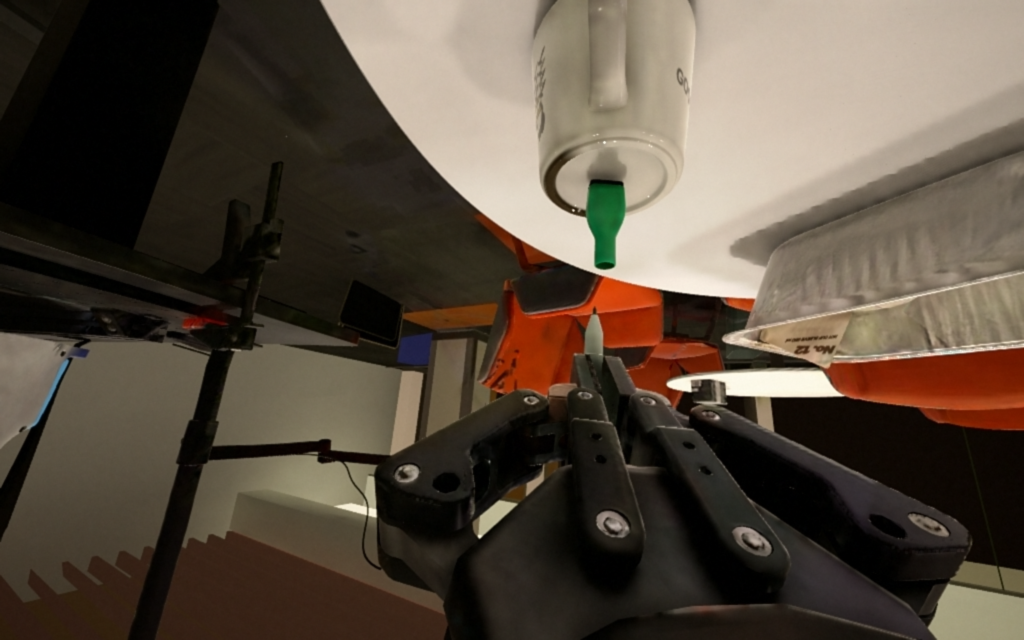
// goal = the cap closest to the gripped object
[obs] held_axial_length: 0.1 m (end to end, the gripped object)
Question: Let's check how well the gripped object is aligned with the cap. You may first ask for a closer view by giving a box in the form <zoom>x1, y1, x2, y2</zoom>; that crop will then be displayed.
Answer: <zoom>510, 240, 630, 360</zoom>
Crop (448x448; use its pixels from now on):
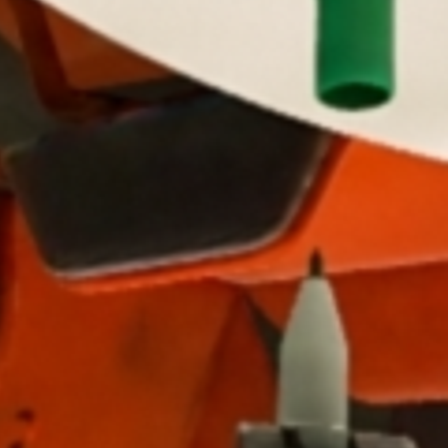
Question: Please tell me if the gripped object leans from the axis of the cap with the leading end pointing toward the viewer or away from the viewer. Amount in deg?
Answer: 0°
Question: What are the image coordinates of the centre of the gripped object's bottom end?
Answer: x=316, y=244
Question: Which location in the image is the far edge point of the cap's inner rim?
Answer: x=354, y=110
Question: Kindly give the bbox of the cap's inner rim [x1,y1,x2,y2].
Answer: [319, 82, 390, 110]
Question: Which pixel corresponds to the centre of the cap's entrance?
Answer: x=354, y=96
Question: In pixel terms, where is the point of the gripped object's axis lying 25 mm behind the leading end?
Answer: x=311, y=433
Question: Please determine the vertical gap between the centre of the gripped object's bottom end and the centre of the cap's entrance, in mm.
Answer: 22.0 mm
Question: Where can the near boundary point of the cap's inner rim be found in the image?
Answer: x=355, y=82
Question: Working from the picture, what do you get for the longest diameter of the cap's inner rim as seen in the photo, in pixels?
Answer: 71 px
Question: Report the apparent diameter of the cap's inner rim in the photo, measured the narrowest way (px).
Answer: 28 px
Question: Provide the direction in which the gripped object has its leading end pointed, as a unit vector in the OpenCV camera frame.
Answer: [0.09, -0.96, 0.26]
